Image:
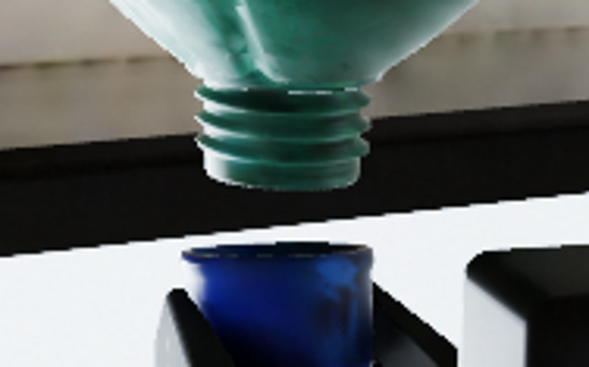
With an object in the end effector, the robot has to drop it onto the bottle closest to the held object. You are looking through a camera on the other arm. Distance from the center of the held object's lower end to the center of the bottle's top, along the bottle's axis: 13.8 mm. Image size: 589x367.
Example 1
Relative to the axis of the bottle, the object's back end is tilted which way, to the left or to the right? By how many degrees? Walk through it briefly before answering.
Leading end at (276, 249)
10 mm back along its center line: (279, 307)
If it were straight, that would be at (275, 305)
The difference has a component of 4.2 px to the right
At about 5.64 px/mm, that's 4.2 / 5.64 = 0.7 mm
Its back end leans asin(0.7 / 10) = 4° that way, so its leading end points to the left
=> 4° right

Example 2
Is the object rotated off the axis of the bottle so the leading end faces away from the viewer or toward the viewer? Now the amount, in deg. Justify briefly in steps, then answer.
Leading end at (276, 249)
10 mm back along its center line: (279, 307)
If it were straight, that would be at (275, 305)
The difference has a component of 2.4 px toward the viewer
At about 1.52 px/mm, that's 2.4 / 1.52 = 1.6 mm
Its back end leans asin(1.6 / 10) = 9° that way, so its leading end points away from the viewer
=> 9° away

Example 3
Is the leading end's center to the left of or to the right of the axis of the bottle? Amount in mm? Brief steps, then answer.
Leading end at (276, 249), bottle at (281, 174)
Gap along the axis ≈ 13.8 mm
Pushed straight on, it lands at (277, 171)
Its miss has a component of 4.2 px to the left
Scale that way ≈ 5.63 px/mm
Offset = 4.2 / 5.63 = 0.7 mm
=> 0.7 mm left
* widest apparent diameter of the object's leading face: 195 px
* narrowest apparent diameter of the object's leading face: 16 px
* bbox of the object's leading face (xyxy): [179, 241, 374, 257]
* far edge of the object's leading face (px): (277, 241)
